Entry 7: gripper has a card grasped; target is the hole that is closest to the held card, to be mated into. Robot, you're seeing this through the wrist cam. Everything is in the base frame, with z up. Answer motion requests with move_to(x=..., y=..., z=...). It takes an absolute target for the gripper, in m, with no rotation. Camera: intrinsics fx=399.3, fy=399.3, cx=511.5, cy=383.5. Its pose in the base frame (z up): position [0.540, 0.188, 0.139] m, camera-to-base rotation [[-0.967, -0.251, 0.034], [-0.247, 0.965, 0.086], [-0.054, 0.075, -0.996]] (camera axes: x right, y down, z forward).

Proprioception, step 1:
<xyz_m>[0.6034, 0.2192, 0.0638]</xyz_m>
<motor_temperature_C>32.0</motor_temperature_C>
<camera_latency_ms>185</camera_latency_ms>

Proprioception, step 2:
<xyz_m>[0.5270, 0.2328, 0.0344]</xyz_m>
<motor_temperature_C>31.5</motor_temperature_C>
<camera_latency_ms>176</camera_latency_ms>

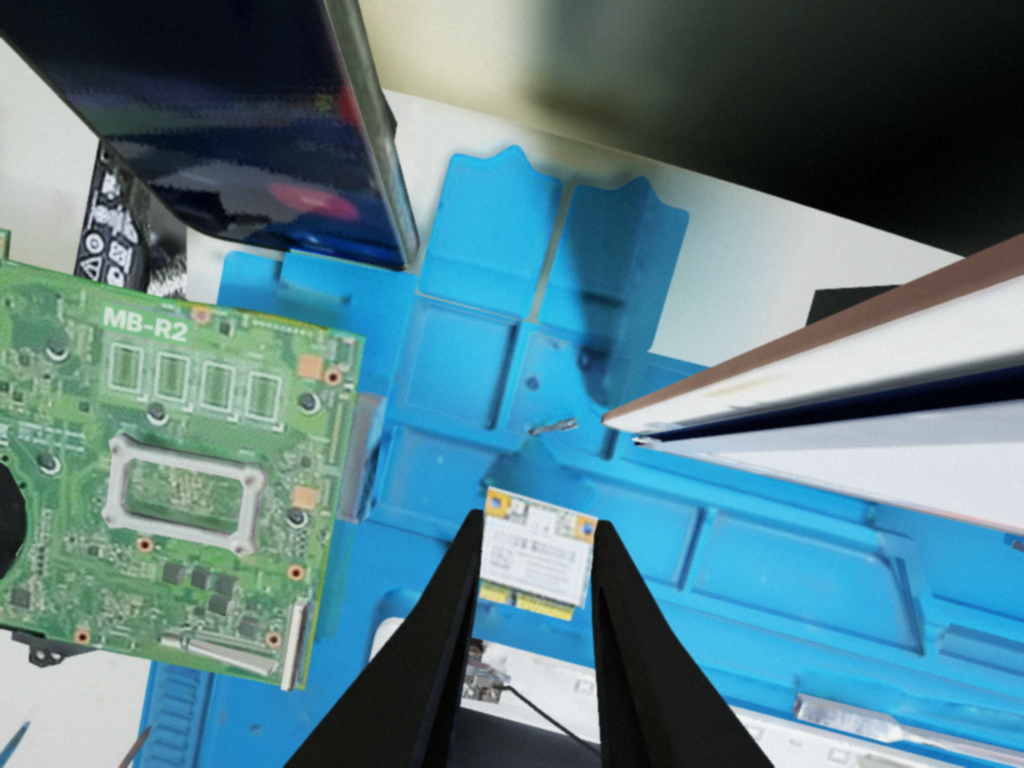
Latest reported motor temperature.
31.5 C
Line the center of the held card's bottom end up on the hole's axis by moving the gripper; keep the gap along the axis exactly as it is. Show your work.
Now at [0.5270, 0.2328, 0.0344]
Move by [-0.0004, -0.0021, 0.0000]
x: 0.5270 - 0.0004 = 0.5266
y: 0.2328 - 0.0021 = 0.2307
z: 0.0344 + 0.0000 = 0.0344
Answer: move_to(x=0.5266, y=0.2307, z=0.0344)
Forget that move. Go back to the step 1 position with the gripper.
move_to(x=0.6034, y=0.2192, z=0.0638)
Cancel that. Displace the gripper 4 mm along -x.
move_to(x=0.5230, y=0.2328, z=0.0344)
